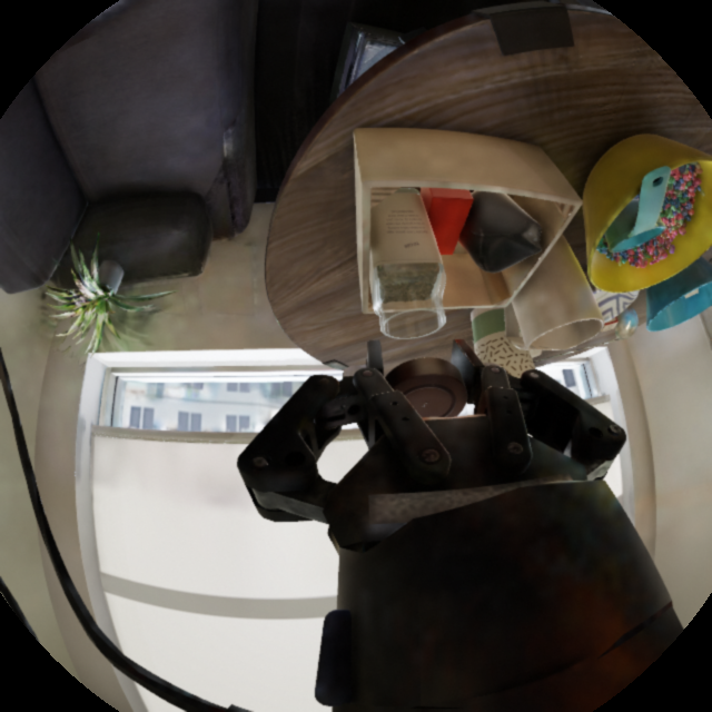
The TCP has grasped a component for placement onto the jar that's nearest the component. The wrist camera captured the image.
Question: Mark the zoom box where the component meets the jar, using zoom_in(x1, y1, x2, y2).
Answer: zoom_in(340, 280, 500, 440)
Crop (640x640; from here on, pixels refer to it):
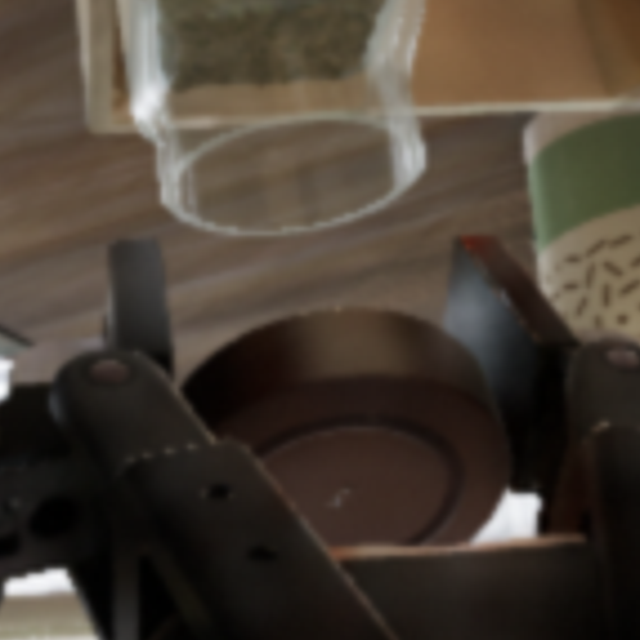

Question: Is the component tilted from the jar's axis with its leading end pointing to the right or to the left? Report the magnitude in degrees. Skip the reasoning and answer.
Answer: 2° left

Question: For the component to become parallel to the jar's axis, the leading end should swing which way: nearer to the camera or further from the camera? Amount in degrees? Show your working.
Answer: If it were straight, the component would be seen about 77° from end-on
It's seen about 48° from end-on
Its back end leans 77 - 48 = 29° nearer to the camera, so its leading end points further from the camera
=> 29° nearer

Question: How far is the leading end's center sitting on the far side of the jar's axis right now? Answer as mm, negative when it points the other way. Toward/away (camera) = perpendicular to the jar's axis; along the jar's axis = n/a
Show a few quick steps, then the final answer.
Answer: Leading end at (328, 431), jar at (294, 179)
Gap along the axis ≈ 37.4 mm
Pushed straight on, it lands at (288, 179)
Its miss has a component of 1.0 px nearer to the camera
Scale that way ≈ 2.98 px/mm
Offset = 1.0 / 2.98 = 0.3 mm
=> -0.3

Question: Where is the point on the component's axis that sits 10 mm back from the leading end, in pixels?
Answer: (339, 488)

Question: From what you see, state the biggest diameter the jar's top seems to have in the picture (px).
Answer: 265

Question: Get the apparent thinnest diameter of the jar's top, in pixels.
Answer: 115

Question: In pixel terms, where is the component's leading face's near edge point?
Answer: (305, 309)

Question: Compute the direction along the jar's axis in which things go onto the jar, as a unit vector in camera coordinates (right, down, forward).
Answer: [-0.07, -0.93, 0.36]

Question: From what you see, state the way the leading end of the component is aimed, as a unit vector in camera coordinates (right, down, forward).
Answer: [0.02, -0.65, 0.76]

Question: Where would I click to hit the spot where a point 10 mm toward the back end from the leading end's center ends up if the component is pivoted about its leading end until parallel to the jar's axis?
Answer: (338, 504)
